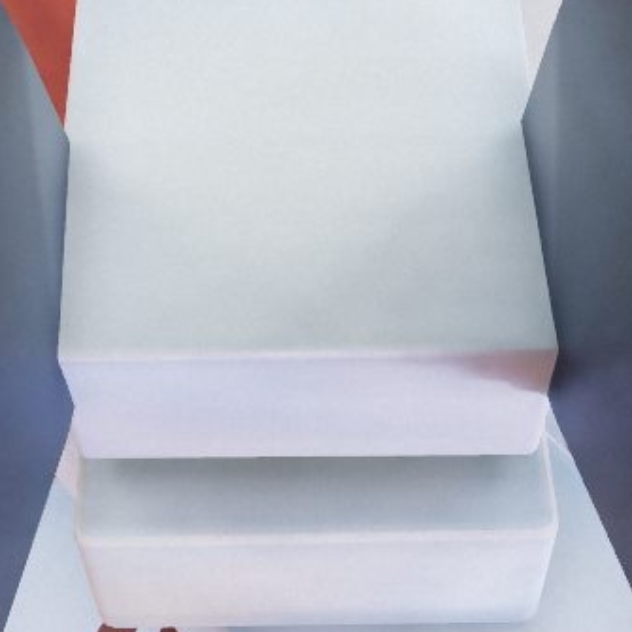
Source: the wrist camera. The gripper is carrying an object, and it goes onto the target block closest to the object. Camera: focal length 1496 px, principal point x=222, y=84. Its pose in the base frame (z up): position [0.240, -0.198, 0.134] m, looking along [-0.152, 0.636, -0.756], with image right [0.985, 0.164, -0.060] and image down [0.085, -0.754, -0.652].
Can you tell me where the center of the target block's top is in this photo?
x=306, y=330
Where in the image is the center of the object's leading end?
x=302, y=253
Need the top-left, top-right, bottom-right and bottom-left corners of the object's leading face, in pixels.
x=106, y=85, x=495, y=76, x=538, y=457, x=77, y=461
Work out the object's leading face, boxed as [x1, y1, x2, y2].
[77, 76, 538, 461]
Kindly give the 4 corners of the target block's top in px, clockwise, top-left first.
x=95, y=164, x=504, y=148, x=566, y=534, x=69, y=548
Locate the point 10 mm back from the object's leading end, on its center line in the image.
x=299, y=174
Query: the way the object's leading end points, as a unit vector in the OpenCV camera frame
[0.06, 0.59, 0.80]
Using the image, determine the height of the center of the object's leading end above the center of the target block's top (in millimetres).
3 mm
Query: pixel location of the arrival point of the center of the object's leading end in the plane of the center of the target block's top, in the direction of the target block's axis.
x=303, y=281
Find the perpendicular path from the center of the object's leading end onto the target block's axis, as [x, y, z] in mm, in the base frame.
[0.7, -3.9, 0.0]
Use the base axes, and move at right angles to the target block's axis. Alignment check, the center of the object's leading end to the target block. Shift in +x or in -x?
+x
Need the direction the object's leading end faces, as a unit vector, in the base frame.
[-0.01, 0.07, -1.00]
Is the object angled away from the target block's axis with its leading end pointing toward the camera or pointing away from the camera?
Away
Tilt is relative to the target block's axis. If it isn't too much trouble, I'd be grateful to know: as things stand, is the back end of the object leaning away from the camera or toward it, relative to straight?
Toward
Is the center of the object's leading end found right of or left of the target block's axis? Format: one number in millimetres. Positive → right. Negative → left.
0
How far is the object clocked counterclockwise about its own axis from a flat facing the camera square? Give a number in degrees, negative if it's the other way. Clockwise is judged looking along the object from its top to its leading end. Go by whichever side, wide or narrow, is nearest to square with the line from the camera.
-1
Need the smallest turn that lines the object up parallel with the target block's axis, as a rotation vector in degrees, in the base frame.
[-4, 0, 0]
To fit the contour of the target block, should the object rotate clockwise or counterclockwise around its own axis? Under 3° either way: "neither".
neither
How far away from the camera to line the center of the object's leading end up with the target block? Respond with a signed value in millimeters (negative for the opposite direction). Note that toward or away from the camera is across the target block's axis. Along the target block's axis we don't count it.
-4
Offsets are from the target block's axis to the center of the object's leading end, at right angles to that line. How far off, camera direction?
4 mm too far from the camera.
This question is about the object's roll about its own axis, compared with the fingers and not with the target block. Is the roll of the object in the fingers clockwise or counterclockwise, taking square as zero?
Clockwise
